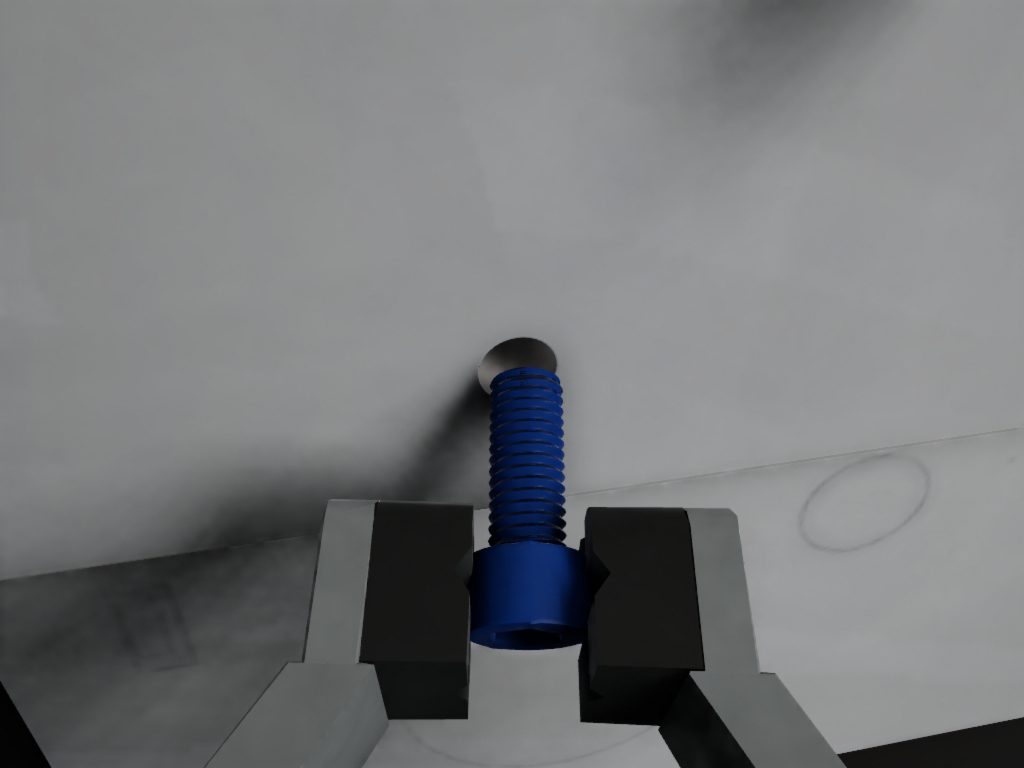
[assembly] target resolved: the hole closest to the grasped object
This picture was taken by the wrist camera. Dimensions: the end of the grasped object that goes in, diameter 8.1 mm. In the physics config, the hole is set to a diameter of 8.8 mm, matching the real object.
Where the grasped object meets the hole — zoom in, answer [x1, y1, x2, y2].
[290, 220, 720, 650]
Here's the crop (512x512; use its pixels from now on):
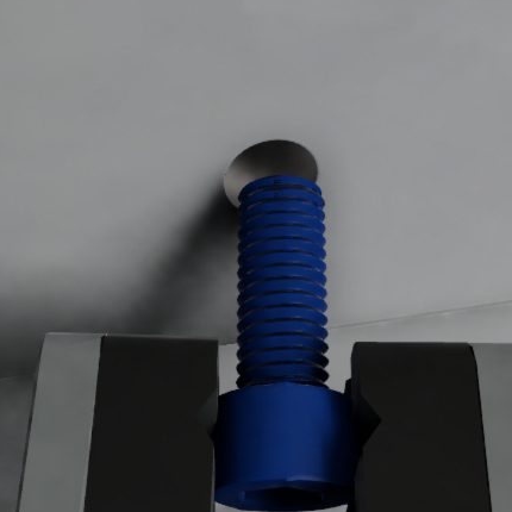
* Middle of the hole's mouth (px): (271, 179)
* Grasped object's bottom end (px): (281, 195)
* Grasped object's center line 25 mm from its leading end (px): (283, 458)
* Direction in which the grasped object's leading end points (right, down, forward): [0.00, -0.89, 0.45]
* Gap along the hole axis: 3 mm
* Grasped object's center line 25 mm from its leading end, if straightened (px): (348, 394)
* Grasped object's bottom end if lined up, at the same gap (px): (277, 198)
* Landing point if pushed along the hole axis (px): (275, 176)
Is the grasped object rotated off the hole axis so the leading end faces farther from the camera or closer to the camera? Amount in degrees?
Closer, 21 deg
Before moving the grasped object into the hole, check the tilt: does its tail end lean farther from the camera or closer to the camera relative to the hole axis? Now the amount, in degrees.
Farther, 21 deg
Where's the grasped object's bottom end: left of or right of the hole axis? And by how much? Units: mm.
0 mm
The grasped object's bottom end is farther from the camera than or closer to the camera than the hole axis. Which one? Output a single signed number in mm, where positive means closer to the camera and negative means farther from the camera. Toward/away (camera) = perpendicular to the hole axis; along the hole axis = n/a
0
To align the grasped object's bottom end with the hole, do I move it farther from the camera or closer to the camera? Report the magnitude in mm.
0 mm
